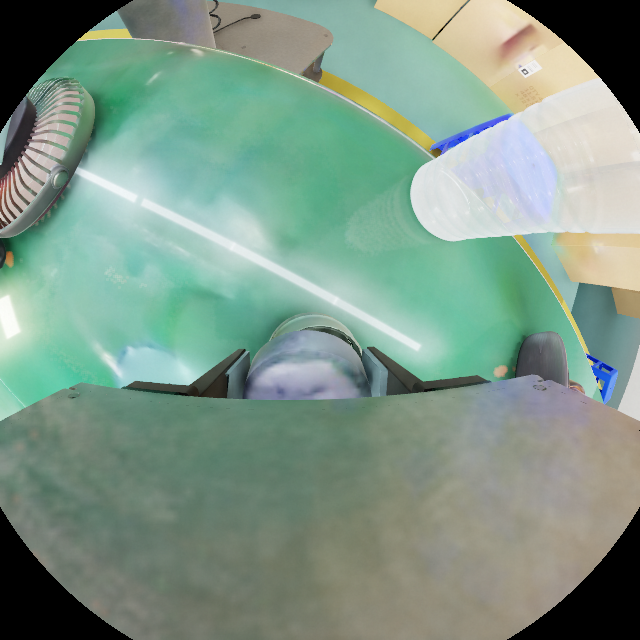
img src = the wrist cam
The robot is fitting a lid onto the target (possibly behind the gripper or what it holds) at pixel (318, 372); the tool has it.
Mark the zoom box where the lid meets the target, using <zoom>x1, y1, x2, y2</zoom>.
<zoom>180, 230, 420, 470</zoom>
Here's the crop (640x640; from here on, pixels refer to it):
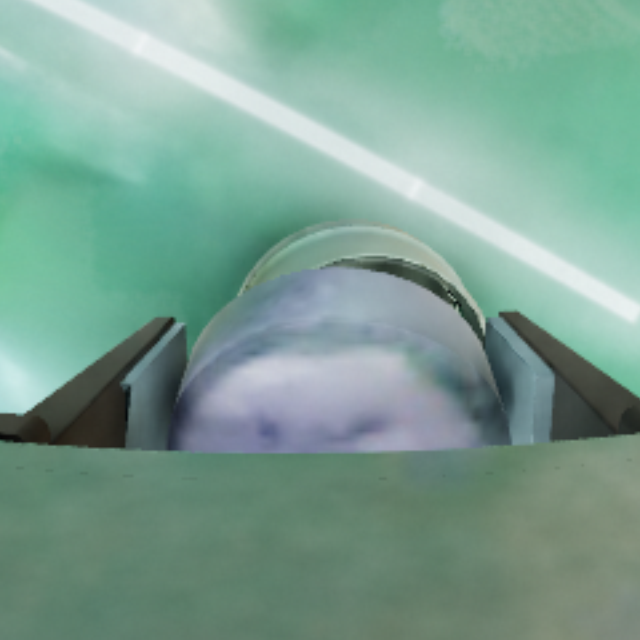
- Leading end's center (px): (338, 405)

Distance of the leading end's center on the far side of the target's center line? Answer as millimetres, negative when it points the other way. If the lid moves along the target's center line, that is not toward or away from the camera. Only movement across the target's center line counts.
-2.7

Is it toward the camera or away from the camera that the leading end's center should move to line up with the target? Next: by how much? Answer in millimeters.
Away, 2.7 mm
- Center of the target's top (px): (368, 379)
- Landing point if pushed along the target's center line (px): (331, 381)

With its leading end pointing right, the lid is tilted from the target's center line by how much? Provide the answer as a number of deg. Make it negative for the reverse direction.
11

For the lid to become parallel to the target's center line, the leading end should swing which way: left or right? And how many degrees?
Left, 11 deg

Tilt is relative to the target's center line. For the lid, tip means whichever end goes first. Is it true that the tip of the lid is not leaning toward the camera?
No
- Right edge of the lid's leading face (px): (489, 366)
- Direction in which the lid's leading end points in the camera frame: [-0.05, -0.42, 0.91]
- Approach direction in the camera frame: [-0.17, -0.18, 0.97]
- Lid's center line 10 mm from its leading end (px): (338, 437)
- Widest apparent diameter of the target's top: 262 px
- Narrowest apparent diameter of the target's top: 238 px
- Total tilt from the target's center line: 16 deg
